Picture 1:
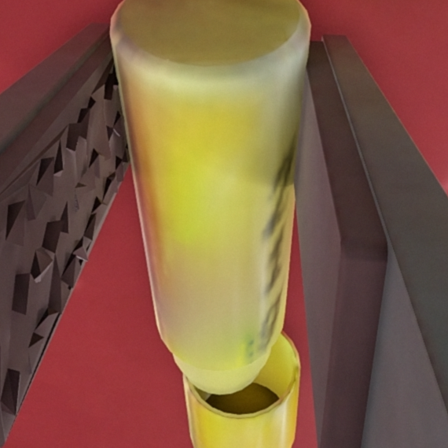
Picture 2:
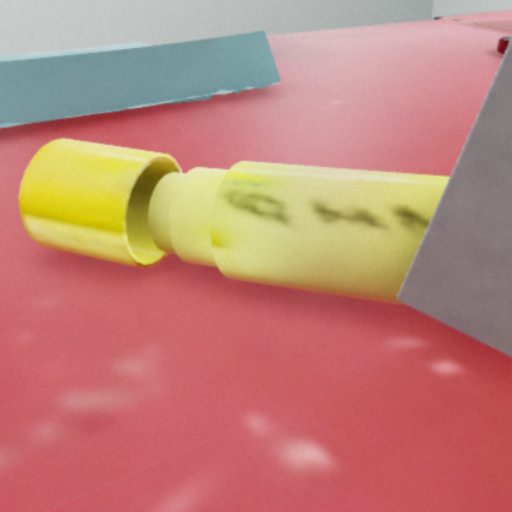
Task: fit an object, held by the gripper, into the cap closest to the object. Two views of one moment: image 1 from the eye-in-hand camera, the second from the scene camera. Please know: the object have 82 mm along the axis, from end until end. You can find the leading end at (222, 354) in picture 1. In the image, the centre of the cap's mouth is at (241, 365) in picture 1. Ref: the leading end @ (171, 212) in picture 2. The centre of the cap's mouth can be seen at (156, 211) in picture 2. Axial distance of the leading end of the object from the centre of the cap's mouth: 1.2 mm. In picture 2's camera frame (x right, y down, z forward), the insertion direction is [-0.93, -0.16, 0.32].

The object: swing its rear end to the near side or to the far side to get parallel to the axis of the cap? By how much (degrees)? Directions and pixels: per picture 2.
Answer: far side, 3°
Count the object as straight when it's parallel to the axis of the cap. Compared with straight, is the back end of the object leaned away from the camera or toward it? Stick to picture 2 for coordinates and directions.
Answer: Toward the camera
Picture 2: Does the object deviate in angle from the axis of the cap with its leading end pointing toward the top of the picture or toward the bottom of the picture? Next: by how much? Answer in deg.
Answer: down, 3°
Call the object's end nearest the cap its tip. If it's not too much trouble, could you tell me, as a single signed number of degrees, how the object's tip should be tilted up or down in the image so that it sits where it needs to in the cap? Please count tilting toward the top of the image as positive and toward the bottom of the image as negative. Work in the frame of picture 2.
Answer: +3°
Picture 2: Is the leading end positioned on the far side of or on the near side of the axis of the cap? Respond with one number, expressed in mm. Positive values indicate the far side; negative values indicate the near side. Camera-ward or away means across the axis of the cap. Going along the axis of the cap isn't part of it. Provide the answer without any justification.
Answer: 4
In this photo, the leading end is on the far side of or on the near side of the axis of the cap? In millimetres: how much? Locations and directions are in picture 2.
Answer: far side, 4 mm
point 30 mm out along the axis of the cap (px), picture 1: (239, 270)
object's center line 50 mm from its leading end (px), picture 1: (216, 192)
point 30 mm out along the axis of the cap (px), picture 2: (290, 235)
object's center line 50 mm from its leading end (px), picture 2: (401, 238)
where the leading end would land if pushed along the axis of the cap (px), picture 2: (167, 211)
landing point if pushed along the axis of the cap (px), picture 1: (222, 357)
